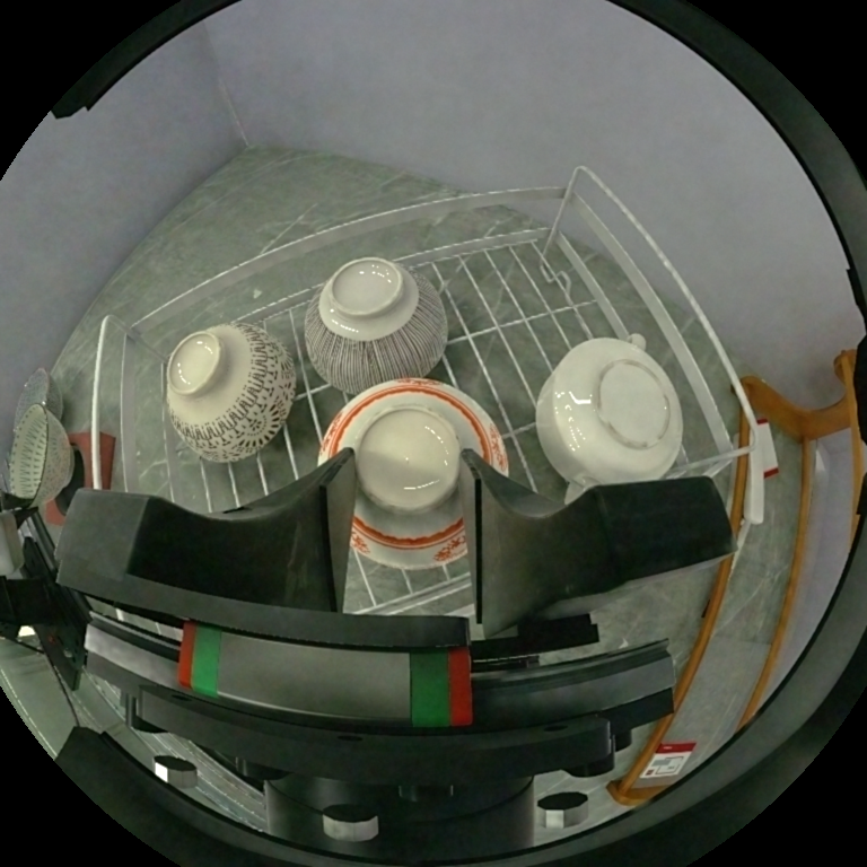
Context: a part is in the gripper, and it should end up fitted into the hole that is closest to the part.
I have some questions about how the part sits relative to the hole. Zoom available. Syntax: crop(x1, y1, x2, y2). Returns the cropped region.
crop(0, 380, 150, 530)
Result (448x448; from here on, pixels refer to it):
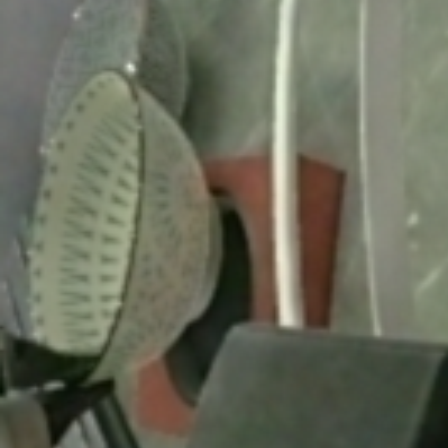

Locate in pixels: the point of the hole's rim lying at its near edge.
(250, 310)

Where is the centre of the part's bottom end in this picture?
(192, 255)

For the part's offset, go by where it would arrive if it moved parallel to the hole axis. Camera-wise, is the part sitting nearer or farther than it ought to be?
farther

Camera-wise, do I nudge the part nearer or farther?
nearer

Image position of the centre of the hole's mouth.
(204, 297)

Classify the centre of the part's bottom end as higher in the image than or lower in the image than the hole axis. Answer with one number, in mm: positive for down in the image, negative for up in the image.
-15

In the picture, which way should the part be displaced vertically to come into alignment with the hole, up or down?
Down

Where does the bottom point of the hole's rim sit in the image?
(194, 399)

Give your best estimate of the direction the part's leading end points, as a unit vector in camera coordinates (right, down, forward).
[-0.02, 0.24, 0.97]

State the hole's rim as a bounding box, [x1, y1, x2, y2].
[162, 196, 252, 400]

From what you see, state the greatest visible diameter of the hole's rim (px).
204 px

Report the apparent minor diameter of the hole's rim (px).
88 px

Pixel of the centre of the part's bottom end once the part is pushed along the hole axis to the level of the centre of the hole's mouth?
(194, 256)

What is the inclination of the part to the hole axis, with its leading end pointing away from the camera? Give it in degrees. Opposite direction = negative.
0

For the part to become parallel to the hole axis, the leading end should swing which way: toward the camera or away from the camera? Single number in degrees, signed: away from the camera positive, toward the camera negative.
0
